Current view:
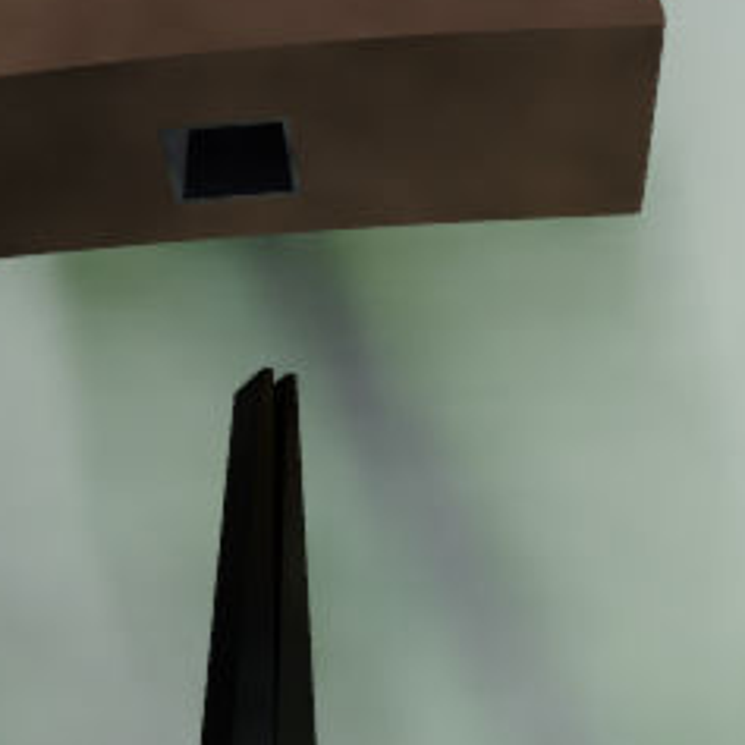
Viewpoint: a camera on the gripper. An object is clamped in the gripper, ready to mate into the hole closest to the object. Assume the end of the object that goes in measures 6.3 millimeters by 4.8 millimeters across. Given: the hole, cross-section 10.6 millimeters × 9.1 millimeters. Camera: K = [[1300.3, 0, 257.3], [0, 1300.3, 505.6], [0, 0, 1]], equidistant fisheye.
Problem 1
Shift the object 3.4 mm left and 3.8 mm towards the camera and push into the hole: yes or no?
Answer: No. That move goes the wrong way. Tilt the object's back end 5° towards the camera, pivoting on its leading end. Turn it 37° counterclockwise, as seen from its back end. Move the object 3.4 mm left and 3.8 mm away from the camera. Then slide it straight in.
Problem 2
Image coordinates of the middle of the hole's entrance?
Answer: [230, 162]
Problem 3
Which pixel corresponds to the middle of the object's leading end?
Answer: [265, 383]
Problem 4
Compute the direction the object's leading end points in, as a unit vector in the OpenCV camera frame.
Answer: [0.02, -0.91, 0.41]
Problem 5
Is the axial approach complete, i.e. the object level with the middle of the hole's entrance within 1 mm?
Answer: no
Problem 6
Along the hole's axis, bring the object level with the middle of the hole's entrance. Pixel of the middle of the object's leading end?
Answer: [270, 133]
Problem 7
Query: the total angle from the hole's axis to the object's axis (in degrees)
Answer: 5°
